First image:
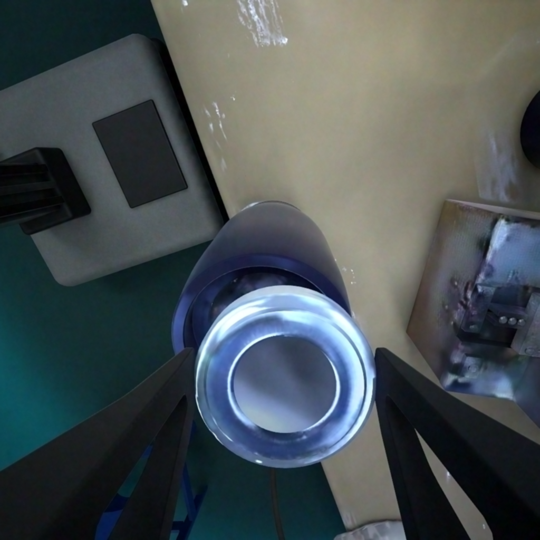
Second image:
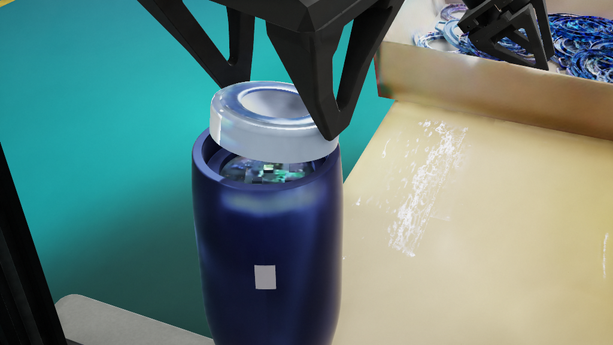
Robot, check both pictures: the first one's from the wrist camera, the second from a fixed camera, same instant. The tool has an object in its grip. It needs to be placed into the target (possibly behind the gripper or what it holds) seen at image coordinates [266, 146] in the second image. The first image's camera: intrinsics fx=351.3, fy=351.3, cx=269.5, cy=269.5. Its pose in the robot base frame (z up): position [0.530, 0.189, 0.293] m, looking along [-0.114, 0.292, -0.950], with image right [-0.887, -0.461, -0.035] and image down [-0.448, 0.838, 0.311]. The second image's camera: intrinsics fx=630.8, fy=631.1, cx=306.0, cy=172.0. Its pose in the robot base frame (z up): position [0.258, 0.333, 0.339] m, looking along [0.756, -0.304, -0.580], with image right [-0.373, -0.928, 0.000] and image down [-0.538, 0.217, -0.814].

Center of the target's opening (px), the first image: [262, 341]
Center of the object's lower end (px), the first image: [283, 366]
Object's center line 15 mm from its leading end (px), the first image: [284, 386]
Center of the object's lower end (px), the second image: [274, 132]
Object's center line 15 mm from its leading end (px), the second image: [277, 102]
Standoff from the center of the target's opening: 12.7 mm
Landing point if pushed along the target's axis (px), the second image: [275, 155]
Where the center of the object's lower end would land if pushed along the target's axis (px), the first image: [283, 348]

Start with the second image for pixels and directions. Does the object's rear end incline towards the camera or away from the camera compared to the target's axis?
Away

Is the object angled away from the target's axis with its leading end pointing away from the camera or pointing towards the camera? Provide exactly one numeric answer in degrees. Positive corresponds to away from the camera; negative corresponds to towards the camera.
-7

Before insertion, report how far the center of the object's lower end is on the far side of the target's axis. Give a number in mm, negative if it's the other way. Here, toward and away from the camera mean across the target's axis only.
-8.1

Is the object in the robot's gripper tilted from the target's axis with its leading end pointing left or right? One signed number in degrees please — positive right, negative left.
-7

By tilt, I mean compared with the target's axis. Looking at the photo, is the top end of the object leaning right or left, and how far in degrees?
Right, 7°

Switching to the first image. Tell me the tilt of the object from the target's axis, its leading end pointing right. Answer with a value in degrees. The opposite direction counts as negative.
0
